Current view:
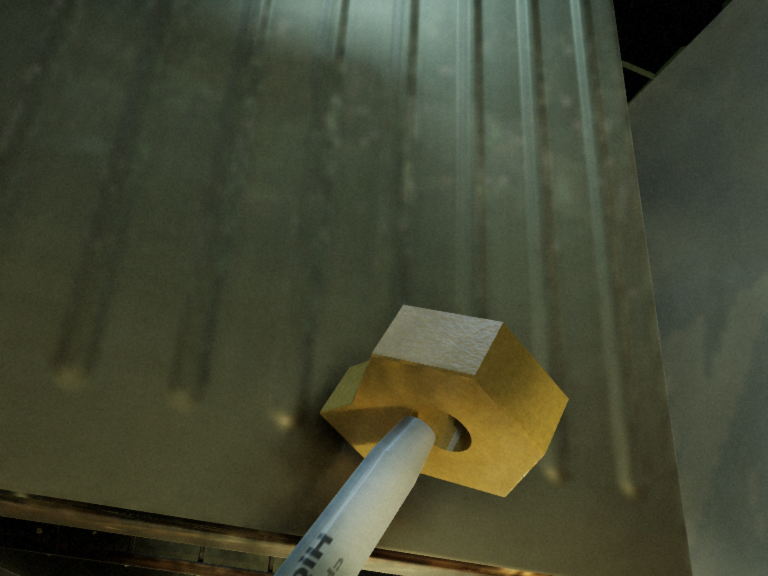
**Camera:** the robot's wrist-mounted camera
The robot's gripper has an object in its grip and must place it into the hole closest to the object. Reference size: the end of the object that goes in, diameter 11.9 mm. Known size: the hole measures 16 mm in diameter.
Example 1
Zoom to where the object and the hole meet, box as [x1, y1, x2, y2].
[290, 336, 530, 576]
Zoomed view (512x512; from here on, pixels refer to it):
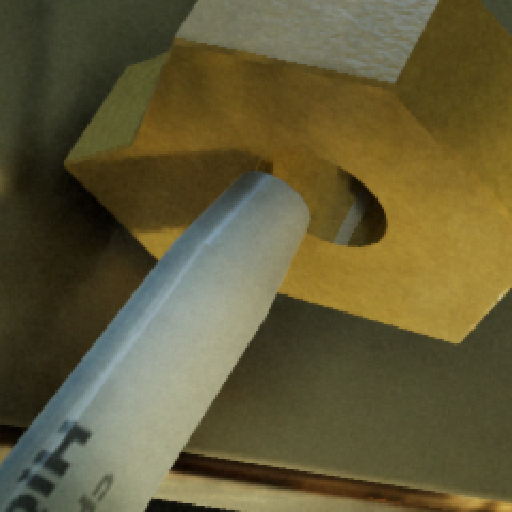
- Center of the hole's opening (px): (320, 199)
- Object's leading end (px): (275, 199)
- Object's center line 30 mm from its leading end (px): (123, 415)
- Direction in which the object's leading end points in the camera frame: [0.53, -0.62, 0.58]
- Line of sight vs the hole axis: 59.5°
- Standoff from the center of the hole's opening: 4 mm
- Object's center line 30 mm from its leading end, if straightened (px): (146, 429)
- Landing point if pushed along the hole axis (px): (290, 172)
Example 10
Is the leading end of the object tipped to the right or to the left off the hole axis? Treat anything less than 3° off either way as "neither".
Right
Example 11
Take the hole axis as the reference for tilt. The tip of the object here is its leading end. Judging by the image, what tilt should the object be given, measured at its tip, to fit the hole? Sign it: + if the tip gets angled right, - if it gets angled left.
-5.1°
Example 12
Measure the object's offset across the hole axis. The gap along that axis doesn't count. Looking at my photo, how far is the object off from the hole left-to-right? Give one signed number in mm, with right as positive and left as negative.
-4 mm
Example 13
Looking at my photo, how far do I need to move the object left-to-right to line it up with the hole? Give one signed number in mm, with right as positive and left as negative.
+4 mm
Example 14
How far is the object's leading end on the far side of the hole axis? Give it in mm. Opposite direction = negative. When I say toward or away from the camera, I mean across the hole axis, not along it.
-2
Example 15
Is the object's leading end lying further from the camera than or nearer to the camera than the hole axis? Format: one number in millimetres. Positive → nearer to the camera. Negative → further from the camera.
2
